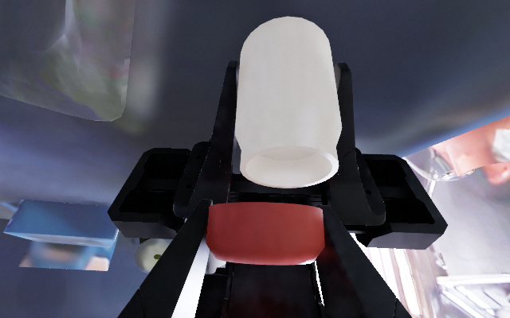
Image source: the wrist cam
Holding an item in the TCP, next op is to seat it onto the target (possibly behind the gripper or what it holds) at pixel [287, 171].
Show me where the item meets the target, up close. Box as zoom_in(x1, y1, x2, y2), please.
zoom_in(160, 100, 370, 310)
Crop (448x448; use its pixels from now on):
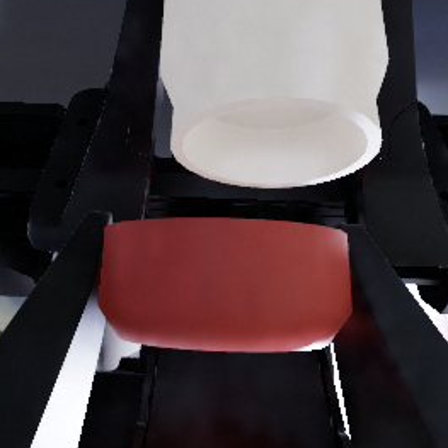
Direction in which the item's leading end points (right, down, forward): [0.03, -0.94, 0.33]
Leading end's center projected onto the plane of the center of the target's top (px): (225, 177)
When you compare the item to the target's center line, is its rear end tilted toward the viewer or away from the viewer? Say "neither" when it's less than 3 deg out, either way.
Away
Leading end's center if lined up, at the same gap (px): (274, 215)
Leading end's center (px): (223, 234)
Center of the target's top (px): (272, 151)
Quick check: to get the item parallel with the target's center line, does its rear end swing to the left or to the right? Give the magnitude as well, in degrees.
0 deg
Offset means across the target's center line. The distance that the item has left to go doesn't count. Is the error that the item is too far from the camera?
Yes
